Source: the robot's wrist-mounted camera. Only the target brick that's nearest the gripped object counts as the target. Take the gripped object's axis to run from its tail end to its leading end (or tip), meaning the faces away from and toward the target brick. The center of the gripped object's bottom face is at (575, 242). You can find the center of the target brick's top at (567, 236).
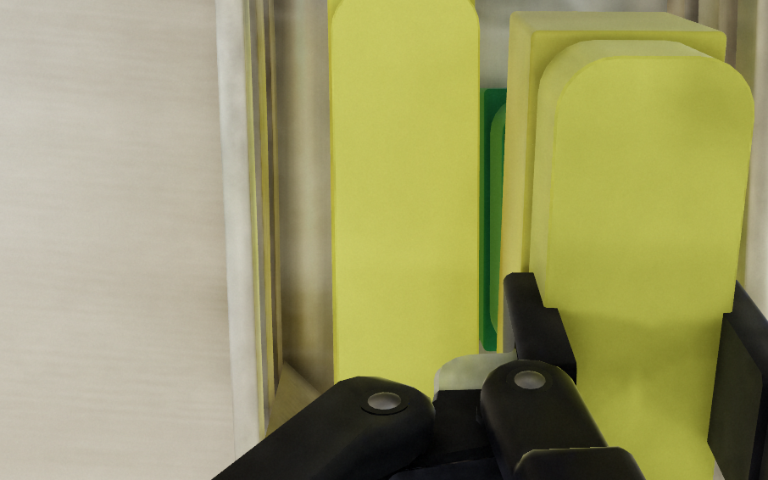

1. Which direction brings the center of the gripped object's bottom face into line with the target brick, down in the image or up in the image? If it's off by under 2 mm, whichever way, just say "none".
none
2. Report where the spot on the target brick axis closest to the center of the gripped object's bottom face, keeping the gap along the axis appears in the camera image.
(574, 242)
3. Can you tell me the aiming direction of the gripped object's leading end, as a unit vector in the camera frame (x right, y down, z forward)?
[0.03, -0.30, 0.95]
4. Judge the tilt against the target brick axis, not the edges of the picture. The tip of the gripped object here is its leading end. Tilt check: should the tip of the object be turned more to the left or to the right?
left
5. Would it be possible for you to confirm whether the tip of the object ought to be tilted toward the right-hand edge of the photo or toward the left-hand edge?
It ought to be tilted toward the left-hand edge.
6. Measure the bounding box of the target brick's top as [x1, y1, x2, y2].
[499, 94, 635, 371]
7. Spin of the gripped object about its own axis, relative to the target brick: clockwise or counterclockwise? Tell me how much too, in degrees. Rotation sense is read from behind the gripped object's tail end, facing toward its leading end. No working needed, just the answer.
0.9° clockwise
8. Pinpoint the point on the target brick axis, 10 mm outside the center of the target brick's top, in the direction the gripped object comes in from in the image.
(576, 243)
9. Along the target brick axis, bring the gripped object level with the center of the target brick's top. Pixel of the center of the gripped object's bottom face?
(568, 237)
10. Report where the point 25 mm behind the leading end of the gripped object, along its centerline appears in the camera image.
(596, 283)
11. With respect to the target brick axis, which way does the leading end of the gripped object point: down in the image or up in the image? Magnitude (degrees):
8.4° up
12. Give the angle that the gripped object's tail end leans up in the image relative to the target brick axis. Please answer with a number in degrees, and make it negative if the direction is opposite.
-8.4
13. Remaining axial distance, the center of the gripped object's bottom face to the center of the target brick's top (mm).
Can't tell exactly when looking along the axis: roughly 0 to 13 mm. A side view would settle it.
